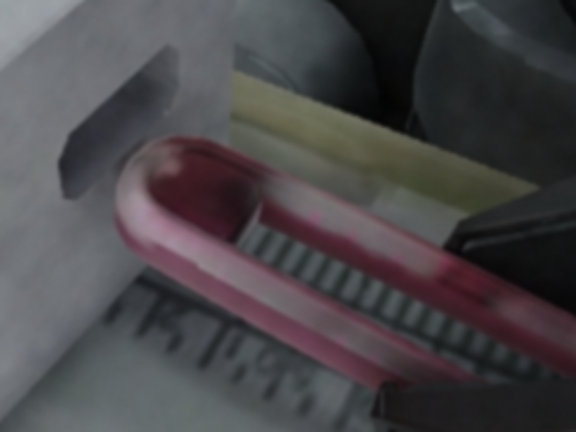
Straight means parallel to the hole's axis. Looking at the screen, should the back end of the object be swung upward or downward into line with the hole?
downward

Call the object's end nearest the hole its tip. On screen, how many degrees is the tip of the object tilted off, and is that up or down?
3°, down

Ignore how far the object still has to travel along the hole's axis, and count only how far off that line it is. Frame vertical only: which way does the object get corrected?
Toward the top

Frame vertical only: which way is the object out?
Toward the bottom

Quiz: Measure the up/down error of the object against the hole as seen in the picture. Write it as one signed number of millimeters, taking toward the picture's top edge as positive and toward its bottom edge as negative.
-4.8 mm

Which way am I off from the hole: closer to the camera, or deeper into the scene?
Deeper into the scene.

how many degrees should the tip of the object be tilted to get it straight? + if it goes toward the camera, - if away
-9°
